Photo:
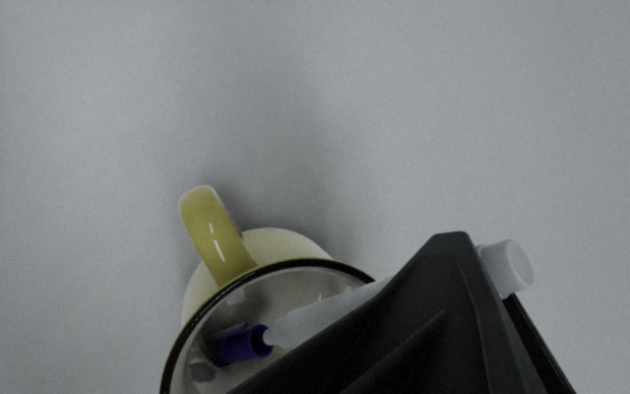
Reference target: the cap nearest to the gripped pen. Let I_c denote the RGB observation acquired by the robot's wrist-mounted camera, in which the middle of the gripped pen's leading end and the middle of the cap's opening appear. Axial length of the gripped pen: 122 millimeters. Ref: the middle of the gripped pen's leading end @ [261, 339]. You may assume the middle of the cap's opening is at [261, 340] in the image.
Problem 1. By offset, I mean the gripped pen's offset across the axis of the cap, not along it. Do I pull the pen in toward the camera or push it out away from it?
Push it out away from the camera, 4.3 mm.
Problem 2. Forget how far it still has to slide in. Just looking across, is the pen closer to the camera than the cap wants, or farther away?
closer
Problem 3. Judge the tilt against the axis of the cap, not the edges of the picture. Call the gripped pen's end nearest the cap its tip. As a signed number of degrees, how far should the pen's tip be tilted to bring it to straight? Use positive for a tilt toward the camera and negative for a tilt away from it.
+4.6°
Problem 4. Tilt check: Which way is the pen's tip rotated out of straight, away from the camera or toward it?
The tip is rotated 4.6° away from the camera.
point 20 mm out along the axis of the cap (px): [287, 333]
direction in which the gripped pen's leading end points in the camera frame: [-0.63, 0.42, 0.66]
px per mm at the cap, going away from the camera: 1.7
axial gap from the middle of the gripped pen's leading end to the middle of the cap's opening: 5.5 mm
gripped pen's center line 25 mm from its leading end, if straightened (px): [295, 330]
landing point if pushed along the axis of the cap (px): [254, 341]
